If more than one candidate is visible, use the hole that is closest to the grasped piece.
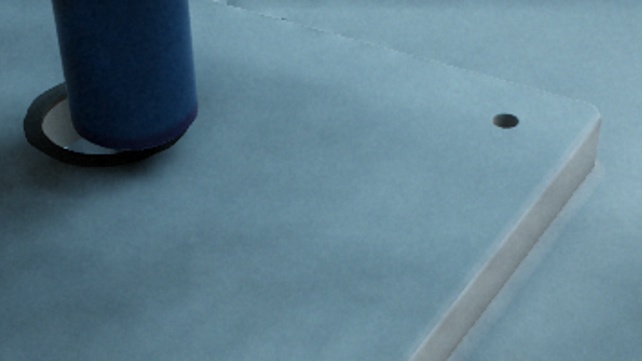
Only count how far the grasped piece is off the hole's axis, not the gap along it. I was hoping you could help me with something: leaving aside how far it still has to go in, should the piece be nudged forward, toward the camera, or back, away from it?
back
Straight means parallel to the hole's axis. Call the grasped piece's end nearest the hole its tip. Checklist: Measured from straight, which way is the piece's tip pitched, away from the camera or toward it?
The tip is pitched 3.4° away from the camera.
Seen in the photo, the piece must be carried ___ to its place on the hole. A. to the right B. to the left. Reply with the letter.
B
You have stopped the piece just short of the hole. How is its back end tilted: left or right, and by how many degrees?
Left, 2.5°
